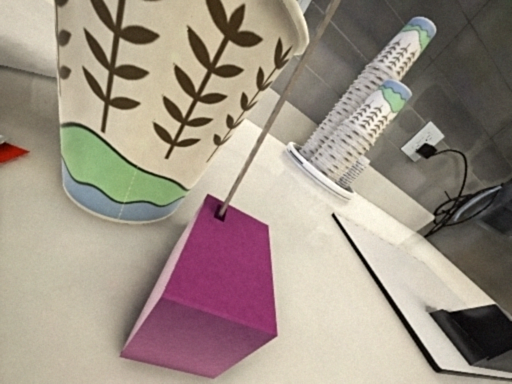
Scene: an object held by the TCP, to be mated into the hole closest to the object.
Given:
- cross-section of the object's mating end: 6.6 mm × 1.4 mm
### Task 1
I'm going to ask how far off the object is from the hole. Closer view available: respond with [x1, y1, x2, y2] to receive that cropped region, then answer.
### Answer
[190, 180, 300, 290]
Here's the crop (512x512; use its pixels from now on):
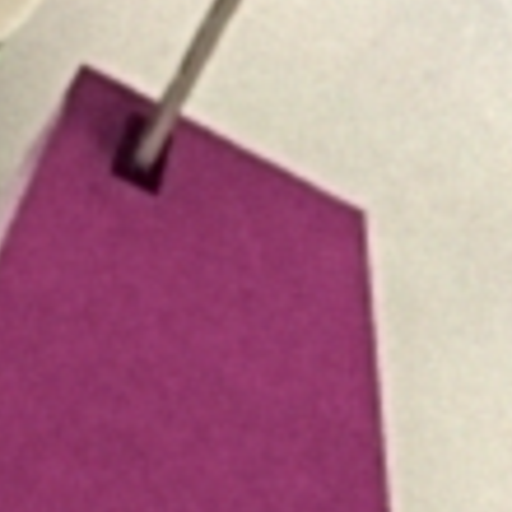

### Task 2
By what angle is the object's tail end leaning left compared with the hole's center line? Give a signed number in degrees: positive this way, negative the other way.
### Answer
5

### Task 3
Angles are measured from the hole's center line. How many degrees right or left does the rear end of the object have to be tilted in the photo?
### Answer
5° right.
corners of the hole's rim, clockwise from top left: [129, 109], [173, 132], [157, 197], [108, 173]

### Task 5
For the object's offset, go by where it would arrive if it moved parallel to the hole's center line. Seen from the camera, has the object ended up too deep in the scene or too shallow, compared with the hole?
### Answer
Too shallow

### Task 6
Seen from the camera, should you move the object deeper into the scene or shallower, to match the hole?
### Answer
Deeper
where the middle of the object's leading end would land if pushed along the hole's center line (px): [133, 169]
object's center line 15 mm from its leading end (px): [210, 30]
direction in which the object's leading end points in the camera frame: [-0.47, 0.75, 0.47]
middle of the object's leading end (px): [140, 159]

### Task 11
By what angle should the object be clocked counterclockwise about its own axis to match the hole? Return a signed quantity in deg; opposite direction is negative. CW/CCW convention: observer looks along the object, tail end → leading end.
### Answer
2
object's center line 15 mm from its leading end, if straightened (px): [227, 36]

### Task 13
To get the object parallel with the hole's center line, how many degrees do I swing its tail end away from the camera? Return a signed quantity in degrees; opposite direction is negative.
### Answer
3
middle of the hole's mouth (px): [143, 151]
